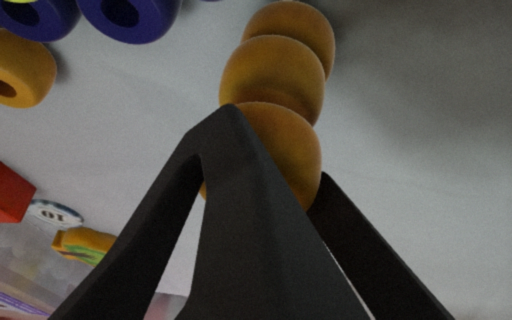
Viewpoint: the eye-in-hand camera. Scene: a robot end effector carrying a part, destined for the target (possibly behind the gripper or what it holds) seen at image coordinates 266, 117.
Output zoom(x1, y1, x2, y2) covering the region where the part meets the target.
zoom(190, 50, 360, 220)
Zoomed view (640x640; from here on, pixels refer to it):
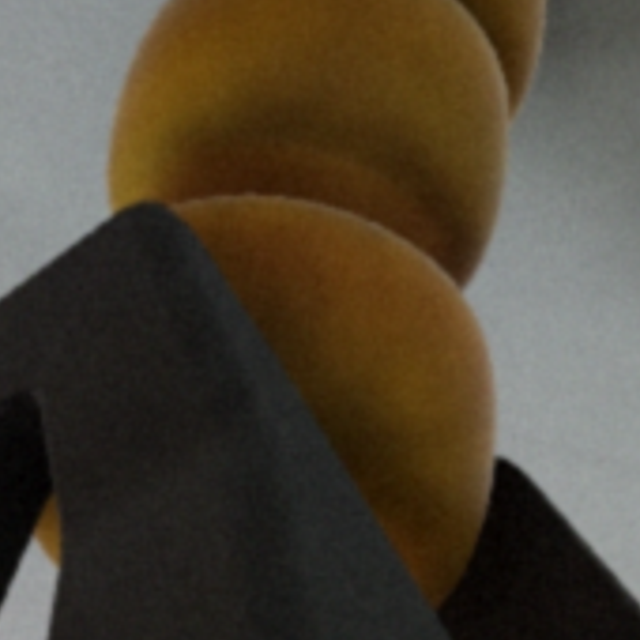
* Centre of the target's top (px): (288, 254)

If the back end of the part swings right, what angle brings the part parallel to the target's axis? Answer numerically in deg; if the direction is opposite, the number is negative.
1
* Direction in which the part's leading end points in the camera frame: [0.18, -0.80, 0.57]
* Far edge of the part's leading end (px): (261, 429)
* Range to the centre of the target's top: 12.0 cm
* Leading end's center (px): (284, 319)

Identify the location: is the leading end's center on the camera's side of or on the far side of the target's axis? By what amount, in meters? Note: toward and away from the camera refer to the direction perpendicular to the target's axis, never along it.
0.0054 m to the camera's side

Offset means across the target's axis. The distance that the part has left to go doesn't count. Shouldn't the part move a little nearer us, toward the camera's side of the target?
No

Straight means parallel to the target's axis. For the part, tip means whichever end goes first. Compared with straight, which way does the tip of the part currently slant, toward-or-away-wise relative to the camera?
Away from the camera

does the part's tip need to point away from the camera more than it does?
no

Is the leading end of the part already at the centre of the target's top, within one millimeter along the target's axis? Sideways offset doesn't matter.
No
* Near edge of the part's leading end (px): (311, 185)
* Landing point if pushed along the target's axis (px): (306, 208)
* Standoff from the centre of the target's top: 0.0092 m
